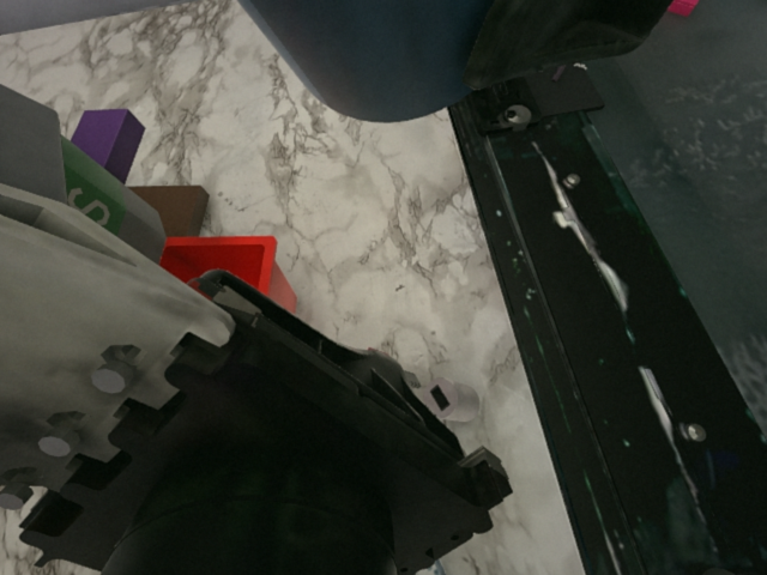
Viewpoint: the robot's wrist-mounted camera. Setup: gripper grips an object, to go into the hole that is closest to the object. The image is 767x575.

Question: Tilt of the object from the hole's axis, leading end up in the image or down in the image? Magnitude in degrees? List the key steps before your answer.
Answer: Leading end at (418, 381)
10 mm back along its center line: (410, 379)
If it were straight, that would be at (409, 379)
The difference has a component of 0.1 px up in the image
At about 1.7 px/mm, that's 0.1 / 1.7 = 0.1 mm
Its tail end leans asin(0.1 / 10) = 1° that way, so its leading end points down in the image
=> 1° down

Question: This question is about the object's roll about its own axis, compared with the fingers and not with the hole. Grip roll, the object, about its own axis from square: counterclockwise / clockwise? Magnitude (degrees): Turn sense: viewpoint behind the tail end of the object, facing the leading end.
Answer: 1° counterclockwise

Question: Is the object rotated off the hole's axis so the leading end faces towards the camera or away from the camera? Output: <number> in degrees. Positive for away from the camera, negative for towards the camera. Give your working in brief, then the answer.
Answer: If it were straight, the object would be seen about 33° from end-on
It's seen about 32° from end-on
Its tail end leans 33 - 32 = 1° towards the camera, so its leading end points away from the camera
=> +1

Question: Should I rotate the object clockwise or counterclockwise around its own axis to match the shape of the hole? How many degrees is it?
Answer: 1° counterclockwise

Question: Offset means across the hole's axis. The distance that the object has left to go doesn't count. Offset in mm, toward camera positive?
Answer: 1.9 mm

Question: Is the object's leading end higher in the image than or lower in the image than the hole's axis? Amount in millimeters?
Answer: 6.9 mm higher

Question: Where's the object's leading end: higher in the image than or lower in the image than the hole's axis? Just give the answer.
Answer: higher
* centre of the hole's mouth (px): (439, 397)
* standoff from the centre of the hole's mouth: 33.1 mm
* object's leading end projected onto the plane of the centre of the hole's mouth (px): (443, 388)
